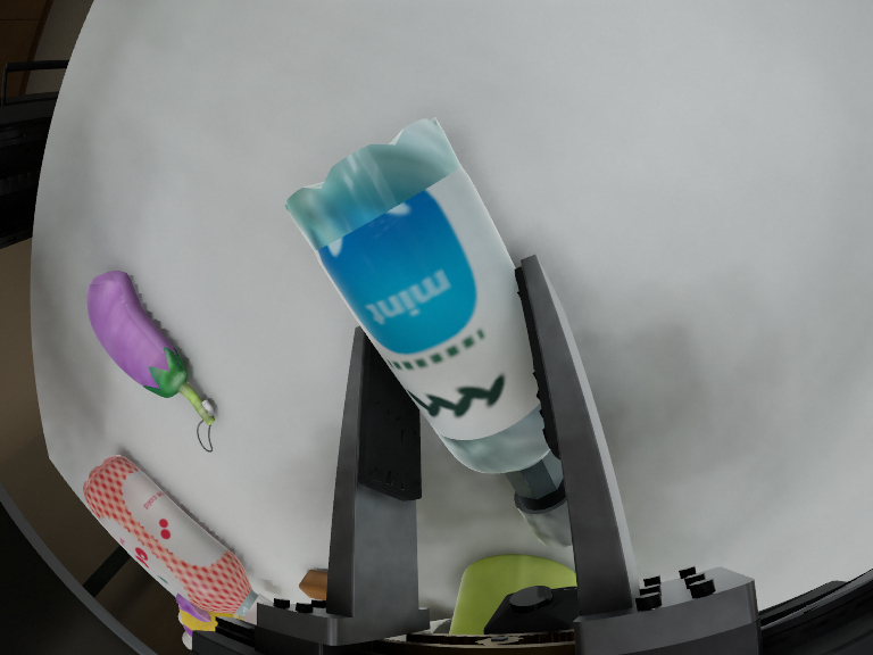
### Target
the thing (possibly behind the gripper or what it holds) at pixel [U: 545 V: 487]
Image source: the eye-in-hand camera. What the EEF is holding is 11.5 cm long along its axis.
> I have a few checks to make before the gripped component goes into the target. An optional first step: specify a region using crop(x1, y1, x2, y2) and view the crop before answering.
crop(410, 350, 630, 570)
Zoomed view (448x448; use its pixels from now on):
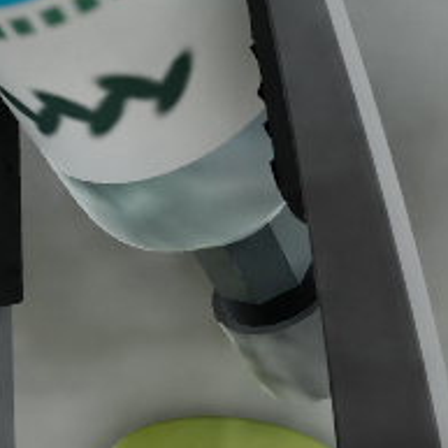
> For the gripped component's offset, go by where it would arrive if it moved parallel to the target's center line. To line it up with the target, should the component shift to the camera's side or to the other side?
the camera's side
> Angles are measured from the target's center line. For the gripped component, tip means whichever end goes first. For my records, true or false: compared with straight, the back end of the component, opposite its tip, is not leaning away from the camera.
True
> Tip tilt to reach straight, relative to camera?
8° toward the camera.
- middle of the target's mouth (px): (276,279)
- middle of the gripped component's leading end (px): (262,258)
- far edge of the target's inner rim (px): (257,247)
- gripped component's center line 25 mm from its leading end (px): (210,164)
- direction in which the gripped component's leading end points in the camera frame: [0.47, 0.80, 0.38]
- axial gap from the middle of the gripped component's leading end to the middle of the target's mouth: 4.6 mm
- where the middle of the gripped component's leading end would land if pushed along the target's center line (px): (272,275)
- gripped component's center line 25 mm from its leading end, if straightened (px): (203,153)
